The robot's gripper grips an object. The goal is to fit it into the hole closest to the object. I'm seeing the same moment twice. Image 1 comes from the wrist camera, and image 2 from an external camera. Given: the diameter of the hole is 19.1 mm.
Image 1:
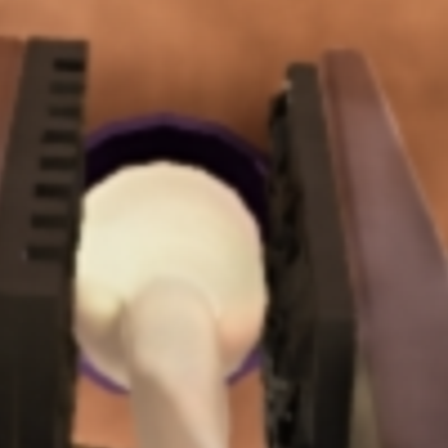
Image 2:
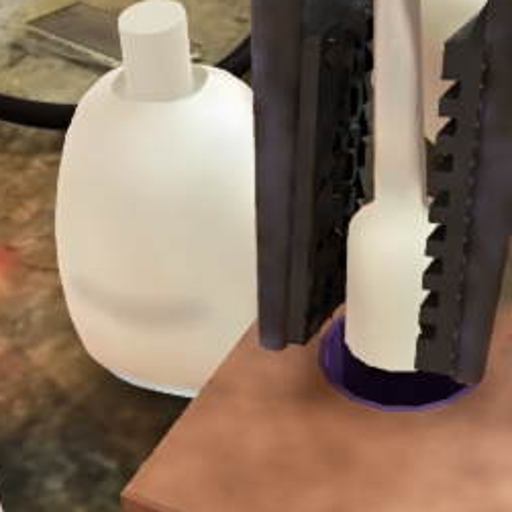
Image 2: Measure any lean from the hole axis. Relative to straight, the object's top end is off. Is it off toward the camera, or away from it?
away
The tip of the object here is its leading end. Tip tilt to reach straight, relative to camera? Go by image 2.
5° away from the camera.
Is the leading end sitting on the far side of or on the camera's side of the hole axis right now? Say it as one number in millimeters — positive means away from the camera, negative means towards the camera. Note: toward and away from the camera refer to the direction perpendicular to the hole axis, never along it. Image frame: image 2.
0.0
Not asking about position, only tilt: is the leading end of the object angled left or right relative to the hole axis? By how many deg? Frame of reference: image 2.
0°
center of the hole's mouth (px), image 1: (164, 258)
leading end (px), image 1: (161, 262)
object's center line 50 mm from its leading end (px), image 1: (179, 429)
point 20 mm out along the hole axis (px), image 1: (162, 284)
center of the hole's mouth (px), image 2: (402, 352)
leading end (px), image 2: (403, 335)
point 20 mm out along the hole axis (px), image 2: (401, 235)
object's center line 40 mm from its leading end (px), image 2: (399, 59)
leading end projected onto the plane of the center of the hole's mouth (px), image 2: (404, 352)
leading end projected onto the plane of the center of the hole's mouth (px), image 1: (162, 258)
